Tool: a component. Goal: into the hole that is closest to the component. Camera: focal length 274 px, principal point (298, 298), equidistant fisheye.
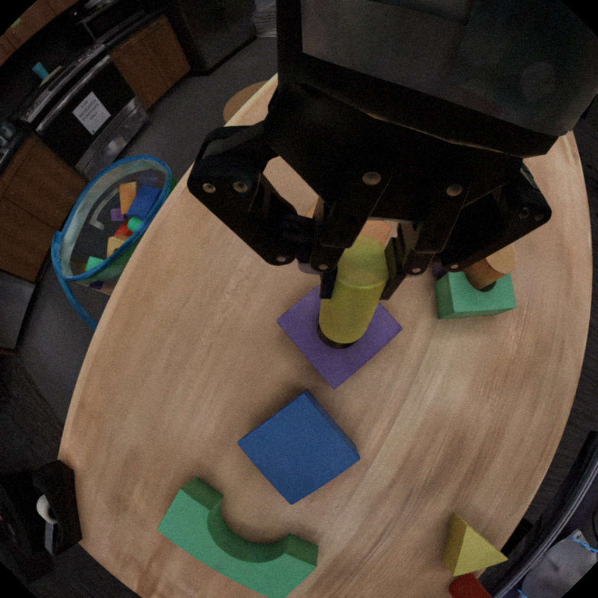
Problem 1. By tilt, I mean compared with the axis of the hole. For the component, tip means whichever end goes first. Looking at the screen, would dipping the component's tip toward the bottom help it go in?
No

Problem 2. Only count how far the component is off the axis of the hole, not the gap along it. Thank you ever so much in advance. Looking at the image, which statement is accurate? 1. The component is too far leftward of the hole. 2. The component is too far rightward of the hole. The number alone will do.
2

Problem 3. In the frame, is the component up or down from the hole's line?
It's up from the line in the frame.

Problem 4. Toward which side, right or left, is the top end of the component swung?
right

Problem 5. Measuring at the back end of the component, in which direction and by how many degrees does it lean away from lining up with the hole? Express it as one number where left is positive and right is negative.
-5°
